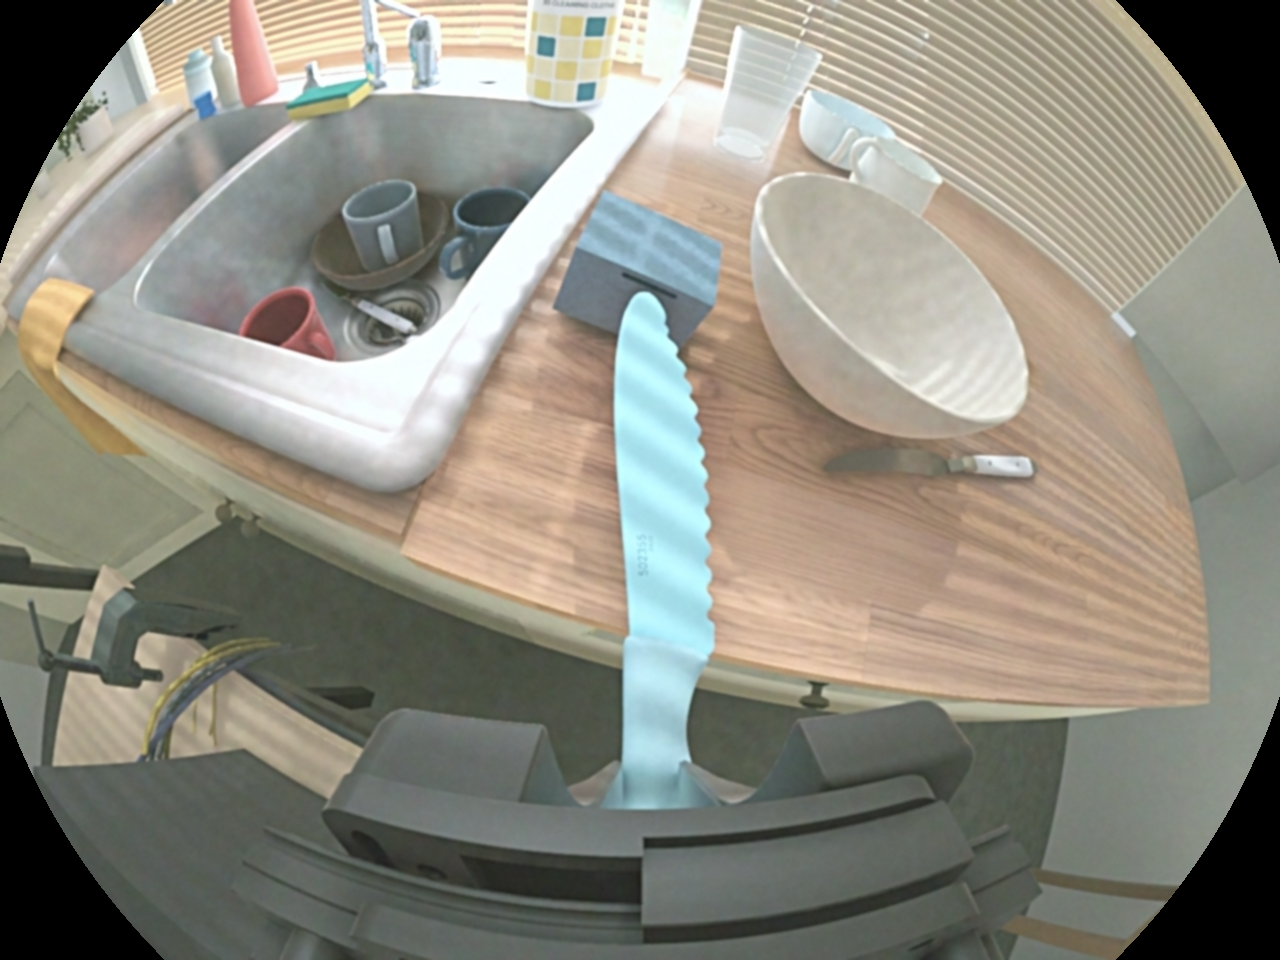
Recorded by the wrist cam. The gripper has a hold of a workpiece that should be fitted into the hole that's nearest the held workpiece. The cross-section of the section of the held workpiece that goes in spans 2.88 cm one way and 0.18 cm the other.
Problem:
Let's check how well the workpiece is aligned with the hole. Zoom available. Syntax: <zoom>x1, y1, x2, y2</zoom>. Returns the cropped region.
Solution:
<zoom>470, 190, 730, 450</zoom>
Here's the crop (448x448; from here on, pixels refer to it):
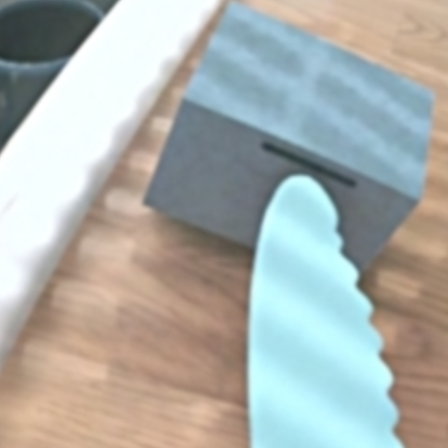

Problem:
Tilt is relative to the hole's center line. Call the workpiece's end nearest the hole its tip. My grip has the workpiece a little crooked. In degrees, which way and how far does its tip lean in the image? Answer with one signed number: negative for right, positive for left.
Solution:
12.2°

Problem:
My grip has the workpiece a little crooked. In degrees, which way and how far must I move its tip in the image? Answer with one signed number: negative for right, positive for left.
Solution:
-12.2°

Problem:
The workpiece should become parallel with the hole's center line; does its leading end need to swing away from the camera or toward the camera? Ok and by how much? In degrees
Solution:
away, 2.3°
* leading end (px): (304, 177)
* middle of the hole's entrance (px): (309, 164)
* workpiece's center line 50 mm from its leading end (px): (309, 322)
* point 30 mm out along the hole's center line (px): (290, 236)
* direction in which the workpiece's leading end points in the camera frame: [-0.02, -0.93, 0.36]
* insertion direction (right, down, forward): [0.18, -0.89, 0.42]
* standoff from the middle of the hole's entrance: 5.8 mm
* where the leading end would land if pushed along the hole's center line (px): (307, 164)
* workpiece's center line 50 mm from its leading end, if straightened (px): (268, 310)
